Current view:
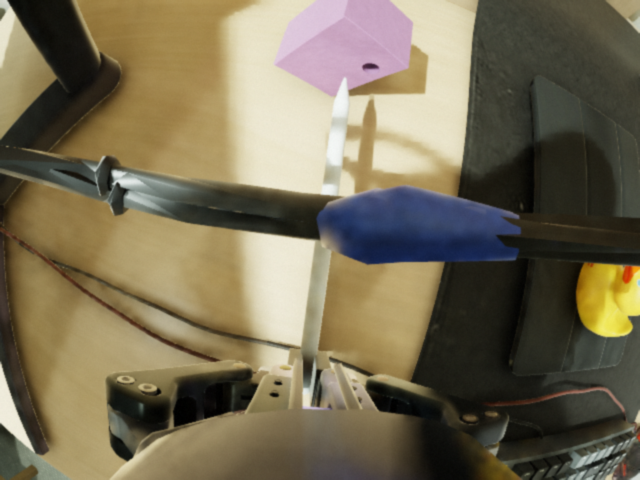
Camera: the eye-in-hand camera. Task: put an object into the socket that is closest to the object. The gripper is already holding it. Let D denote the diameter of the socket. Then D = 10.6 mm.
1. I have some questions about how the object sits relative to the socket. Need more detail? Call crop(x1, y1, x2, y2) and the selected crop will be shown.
crop(300, 20, 410, 130)
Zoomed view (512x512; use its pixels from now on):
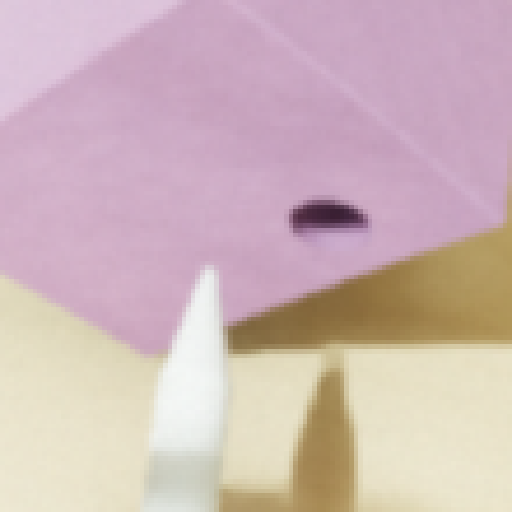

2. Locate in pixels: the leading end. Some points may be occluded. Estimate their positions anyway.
x=210, y=269

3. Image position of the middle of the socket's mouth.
x=331, y=226

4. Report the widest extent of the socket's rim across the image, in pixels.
85 px

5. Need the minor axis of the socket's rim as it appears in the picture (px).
48 px

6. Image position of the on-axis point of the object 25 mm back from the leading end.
x=187, y=443

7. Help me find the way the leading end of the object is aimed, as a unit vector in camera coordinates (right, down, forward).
[0.13, -0.99, 0.03]

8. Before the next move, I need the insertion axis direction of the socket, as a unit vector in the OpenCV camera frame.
[0.21, -0.98, 0.05]

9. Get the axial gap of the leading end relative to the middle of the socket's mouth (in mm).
10.2 mm

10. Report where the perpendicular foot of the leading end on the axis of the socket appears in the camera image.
x=320, y=288

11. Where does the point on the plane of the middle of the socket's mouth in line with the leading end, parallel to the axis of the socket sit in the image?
x=224, y=208

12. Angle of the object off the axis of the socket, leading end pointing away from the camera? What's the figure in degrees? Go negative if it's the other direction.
-1

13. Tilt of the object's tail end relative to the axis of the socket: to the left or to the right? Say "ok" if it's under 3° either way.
Right

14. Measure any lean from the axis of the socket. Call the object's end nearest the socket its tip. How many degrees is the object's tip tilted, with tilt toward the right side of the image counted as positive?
-4°
